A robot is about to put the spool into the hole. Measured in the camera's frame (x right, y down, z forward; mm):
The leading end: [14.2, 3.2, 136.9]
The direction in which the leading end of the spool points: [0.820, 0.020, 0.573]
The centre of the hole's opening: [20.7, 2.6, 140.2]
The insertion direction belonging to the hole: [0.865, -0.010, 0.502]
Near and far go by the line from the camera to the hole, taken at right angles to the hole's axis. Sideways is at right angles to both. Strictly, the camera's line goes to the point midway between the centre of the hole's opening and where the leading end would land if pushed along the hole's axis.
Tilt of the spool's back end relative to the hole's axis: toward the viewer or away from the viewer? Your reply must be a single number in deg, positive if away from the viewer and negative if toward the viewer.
-5

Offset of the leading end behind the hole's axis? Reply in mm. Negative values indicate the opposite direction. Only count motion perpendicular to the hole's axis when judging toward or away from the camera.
0

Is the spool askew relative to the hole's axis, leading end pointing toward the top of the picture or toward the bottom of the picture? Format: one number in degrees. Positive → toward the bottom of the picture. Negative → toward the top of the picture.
+2

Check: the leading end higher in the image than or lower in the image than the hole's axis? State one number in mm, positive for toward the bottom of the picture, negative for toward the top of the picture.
+1
